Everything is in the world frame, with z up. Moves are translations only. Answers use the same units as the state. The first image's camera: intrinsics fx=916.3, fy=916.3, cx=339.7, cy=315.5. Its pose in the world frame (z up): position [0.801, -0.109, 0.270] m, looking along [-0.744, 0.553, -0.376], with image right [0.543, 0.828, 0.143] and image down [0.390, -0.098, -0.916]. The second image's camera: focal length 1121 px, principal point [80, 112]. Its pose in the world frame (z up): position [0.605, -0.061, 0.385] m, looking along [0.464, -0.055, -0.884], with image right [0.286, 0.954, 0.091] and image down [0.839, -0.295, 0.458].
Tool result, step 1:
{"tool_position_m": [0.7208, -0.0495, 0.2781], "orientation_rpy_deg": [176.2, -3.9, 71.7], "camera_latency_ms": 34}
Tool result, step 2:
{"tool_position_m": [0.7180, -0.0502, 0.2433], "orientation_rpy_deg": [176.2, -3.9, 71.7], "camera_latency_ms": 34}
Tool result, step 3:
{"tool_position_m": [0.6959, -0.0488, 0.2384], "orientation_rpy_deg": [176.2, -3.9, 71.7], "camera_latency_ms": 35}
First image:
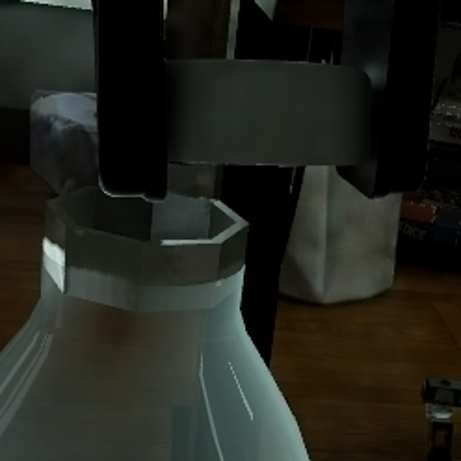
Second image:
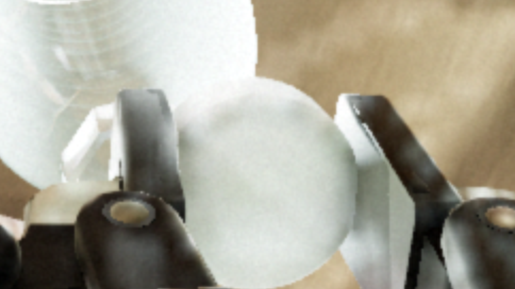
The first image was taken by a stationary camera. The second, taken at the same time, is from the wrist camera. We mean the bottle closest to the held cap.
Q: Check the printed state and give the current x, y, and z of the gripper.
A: [0.6959, -0.0488, 0.2384]

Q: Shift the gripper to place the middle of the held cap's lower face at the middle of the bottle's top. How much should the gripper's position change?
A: [0.0013, -0.0153, -0.0061]
